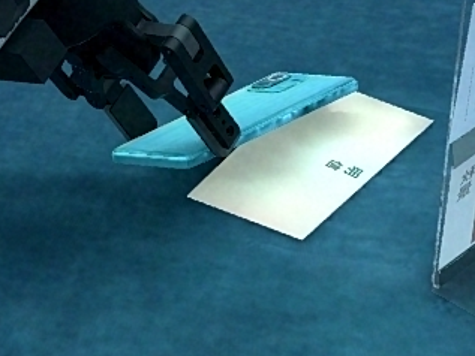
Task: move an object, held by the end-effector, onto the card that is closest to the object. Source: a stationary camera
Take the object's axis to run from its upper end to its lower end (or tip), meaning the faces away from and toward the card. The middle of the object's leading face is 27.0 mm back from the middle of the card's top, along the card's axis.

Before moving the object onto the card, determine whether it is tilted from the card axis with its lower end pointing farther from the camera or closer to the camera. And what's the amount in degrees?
21° closer
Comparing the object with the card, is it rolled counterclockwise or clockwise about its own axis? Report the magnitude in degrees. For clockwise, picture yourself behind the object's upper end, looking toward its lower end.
4° clockwise
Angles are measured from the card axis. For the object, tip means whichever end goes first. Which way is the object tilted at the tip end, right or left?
Right
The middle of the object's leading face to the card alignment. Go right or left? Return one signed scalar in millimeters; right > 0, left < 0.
43
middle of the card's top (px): (309, 156)
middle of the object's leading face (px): (238, 125)
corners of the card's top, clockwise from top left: (180, 193), (312, 74), (435, 119), (305, 244)
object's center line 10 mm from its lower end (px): (235, 109)
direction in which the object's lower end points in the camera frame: [0.18, 0.92, 0.35]
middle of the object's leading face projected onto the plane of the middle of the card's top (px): (241, 159)
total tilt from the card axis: 21°
